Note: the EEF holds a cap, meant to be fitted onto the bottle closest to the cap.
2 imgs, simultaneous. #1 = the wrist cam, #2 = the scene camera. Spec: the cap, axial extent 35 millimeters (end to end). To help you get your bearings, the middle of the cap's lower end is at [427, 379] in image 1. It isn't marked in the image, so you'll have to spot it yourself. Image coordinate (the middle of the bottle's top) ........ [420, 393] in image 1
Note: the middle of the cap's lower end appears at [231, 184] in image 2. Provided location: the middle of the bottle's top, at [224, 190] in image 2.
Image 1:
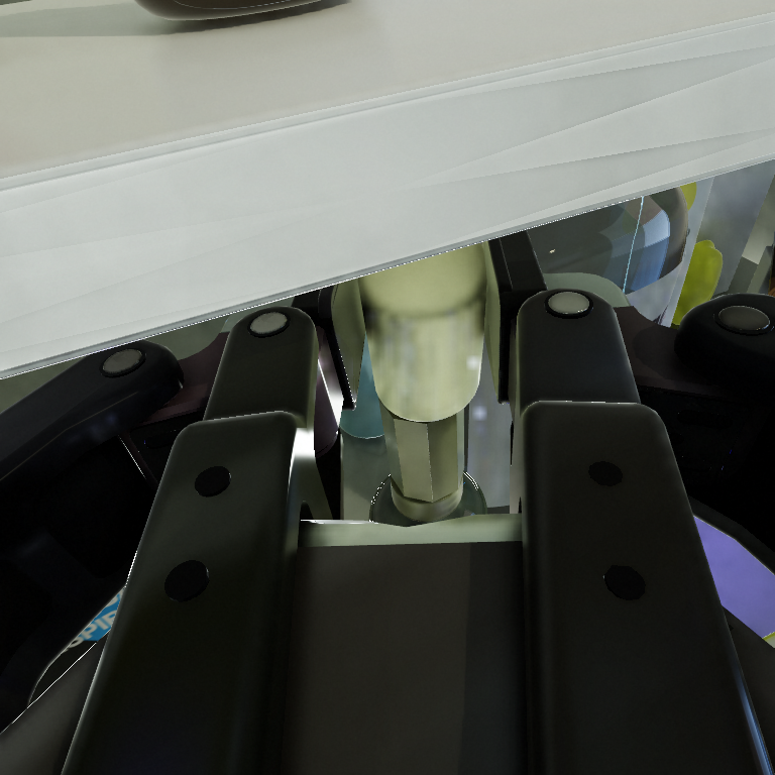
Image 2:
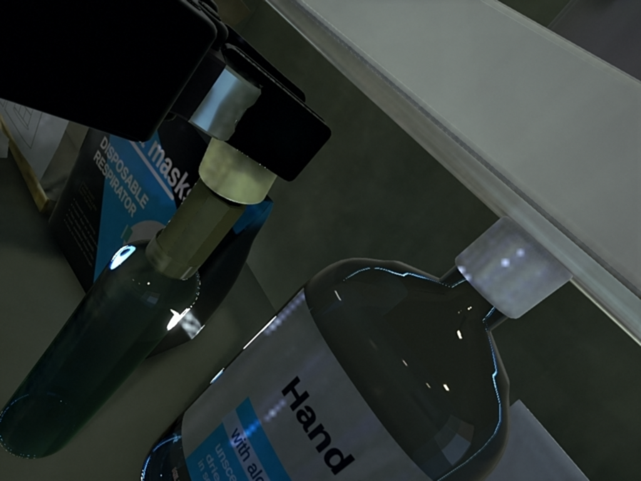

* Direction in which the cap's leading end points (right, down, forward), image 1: [0.11, 0.59, 0.80]
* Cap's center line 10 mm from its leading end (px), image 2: [242, 161]
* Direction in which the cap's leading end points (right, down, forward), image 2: [-0.49, 0.75, 0.45]

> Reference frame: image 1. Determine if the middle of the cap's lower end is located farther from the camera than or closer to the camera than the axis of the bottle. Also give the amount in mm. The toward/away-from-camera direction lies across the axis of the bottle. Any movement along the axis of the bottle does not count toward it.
Farther, 0.1 mm
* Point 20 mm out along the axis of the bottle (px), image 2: [255, 148]

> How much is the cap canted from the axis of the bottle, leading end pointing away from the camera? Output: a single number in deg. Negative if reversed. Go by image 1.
11
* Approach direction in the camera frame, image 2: [-0.64, 0.69, 0.34]
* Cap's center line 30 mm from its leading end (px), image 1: [419, 285]
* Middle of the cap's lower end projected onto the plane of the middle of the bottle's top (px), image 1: [428, 392]
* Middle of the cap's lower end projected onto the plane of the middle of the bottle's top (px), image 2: [225, 193]

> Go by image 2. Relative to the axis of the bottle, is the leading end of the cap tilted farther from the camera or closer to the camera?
Farther
